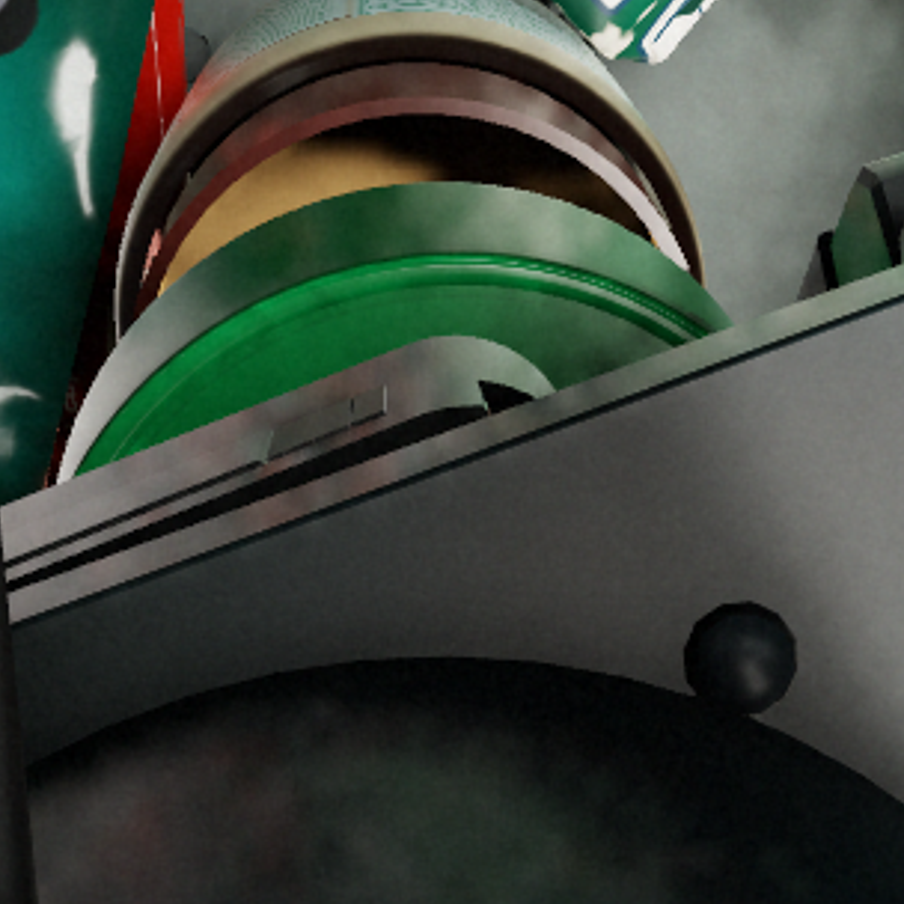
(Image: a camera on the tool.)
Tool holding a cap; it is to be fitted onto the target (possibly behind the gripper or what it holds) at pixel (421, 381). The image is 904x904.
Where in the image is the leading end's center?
[433, 538]
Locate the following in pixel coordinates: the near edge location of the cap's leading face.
[403, 182]
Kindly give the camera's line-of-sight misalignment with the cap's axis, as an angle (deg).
25°
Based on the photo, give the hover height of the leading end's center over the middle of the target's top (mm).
23.1 mm
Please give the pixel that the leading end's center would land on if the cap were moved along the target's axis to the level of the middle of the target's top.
[425, 444]
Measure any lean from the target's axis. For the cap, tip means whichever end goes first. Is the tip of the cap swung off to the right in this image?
No.
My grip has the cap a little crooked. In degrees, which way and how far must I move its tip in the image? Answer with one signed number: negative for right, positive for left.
-2°
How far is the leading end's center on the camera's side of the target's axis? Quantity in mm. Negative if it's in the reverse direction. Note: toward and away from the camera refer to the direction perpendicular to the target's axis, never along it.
-6.8
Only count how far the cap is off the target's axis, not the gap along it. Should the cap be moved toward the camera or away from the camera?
toward the camera
